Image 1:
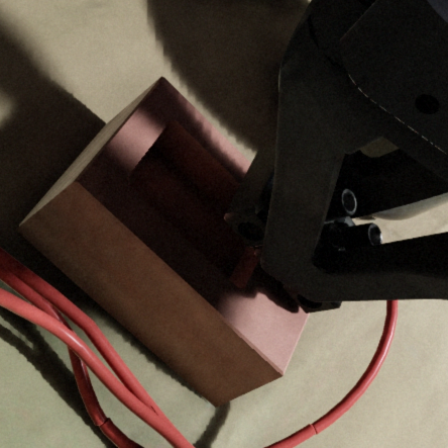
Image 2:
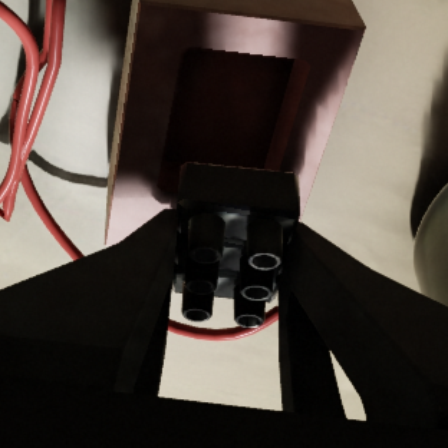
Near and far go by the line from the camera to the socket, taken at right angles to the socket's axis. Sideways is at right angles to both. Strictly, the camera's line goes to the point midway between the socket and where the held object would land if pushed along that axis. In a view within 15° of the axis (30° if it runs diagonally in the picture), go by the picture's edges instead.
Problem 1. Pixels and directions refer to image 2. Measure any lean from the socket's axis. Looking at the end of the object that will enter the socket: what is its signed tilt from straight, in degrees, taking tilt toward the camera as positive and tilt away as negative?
11.3°

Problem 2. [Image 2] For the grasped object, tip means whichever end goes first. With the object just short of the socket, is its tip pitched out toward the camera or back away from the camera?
Out toward the camera

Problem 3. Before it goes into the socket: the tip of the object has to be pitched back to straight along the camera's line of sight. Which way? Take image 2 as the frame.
Away from the lens

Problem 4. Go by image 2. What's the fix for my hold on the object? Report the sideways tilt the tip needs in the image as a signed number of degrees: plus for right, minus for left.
-9.0°

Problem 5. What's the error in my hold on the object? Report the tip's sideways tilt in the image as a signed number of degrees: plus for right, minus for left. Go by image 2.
9.0°

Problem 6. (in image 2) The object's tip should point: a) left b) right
a

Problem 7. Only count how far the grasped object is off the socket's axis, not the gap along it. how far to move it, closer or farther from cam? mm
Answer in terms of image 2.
closer, 16 mm

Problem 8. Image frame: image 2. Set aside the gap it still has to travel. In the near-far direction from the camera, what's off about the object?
It's too far from the camera.

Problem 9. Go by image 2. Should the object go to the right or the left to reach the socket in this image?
The right

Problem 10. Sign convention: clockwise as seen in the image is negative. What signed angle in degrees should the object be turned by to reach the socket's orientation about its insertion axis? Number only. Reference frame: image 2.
-5.9
